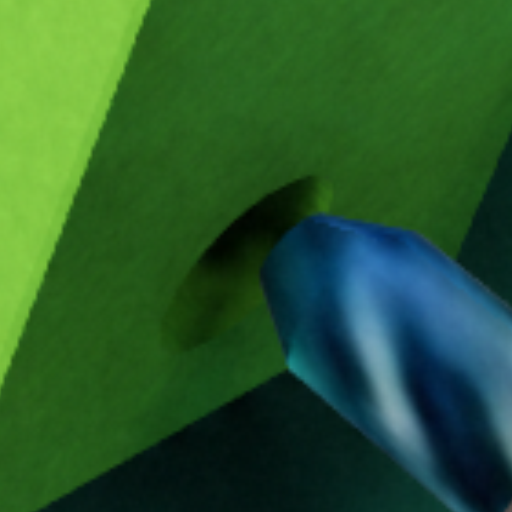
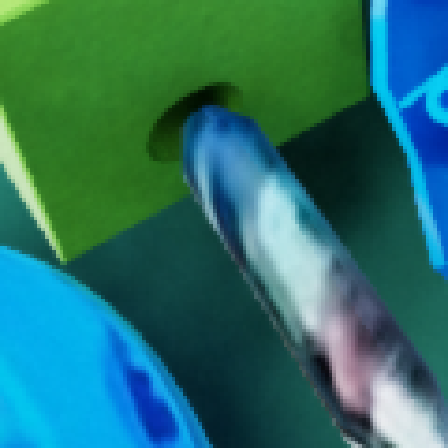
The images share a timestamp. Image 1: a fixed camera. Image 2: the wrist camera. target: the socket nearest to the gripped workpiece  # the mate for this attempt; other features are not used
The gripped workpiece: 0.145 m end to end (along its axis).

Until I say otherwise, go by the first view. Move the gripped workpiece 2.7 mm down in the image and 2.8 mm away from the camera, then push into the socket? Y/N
No. Swing the gripped workpiece's rear end 2 degrees down in the image and 6 degrees away from the camera, pivoting on its leading end. Then make that move, and guide it straight in.
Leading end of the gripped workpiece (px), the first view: (292, 248)
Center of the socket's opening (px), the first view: (246, 264)
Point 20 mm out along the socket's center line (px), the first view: (463, 464)
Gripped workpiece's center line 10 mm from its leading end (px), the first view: (400, 339)
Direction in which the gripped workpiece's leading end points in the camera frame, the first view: [-0.70, -0.59, 0.41]
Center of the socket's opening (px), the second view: (194, 123)
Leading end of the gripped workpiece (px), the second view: (200, 120)
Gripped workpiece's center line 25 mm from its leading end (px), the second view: (287, 251)
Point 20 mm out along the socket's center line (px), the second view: (268, 229)
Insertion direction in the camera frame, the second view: [-0.52, -0.72, 0.47]
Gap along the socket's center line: 2.6 mm
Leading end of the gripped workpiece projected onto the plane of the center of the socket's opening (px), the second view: (191, 107)
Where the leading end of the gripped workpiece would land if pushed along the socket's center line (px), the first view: (263, 222)
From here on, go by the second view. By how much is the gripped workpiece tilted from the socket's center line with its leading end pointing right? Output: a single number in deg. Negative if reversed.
+1
